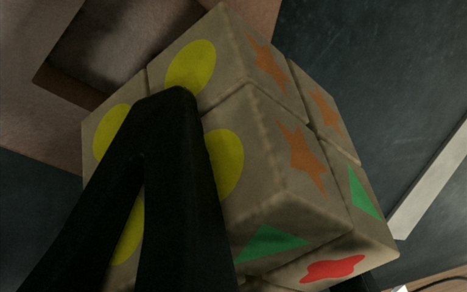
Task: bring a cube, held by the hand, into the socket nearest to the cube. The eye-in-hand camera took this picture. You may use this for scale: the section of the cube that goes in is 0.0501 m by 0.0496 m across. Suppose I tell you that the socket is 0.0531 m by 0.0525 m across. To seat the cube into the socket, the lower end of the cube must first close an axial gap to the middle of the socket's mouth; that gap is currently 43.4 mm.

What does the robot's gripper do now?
Swing the cube's back end 15 deg right and 18 deg toward the top of the picture, pivoting on its leading end. Shift the cube 4.9 mm left and 2.0 mm toward the bottom of the picture. Then guide it straight in.
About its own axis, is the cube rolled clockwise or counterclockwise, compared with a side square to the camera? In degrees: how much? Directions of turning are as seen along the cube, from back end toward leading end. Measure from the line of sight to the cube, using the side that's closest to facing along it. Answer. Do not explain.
counterclockwise, 33 deg
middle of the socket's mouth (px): [144, 55]
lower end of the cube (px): [213, 105]
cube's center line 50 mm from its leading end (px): [253, 282]
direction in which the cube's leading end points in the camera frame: [-0.20, -0.80, 0.57]
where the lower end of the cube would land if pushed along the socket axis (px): [157, 47]
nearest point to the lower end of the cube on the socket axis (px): [197, 115]
